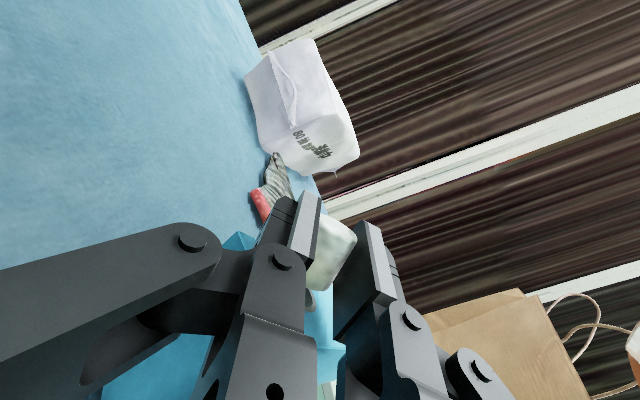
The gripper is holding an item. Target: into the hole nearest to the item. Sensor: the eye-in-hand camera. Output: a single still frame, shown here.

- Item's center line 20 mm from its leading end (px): (334, 229)
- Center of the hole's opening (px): (295, 285)
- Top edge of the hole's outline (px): (279, 265)
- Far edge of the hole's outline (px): (301, 279)
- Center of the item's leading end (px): (306, 276)
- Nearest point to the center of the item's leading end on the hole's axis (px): (306, 275)
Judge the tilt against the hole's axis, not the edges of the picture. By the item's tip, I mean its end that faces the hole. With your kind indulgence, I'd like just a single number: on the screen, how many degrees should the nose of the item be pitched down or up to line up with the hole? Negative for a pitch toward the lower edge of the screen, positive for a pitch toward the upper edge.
+16.9°
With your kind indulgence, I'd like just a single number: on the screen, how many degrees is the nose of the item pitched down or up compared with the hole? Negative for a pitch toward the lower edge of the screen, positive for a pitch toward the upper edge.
-16.9°
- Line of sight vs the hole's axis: 69.1 degrees
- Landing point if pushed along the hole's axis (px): (295, 286)
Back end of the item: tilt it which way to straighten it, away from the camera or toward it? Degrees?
Away from the camera, 7.0°
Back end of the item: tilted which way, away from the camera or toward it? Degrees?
Toward the camera, 7.0°
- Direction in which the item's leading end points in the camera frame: [-0.48, 0.85, 0.19]
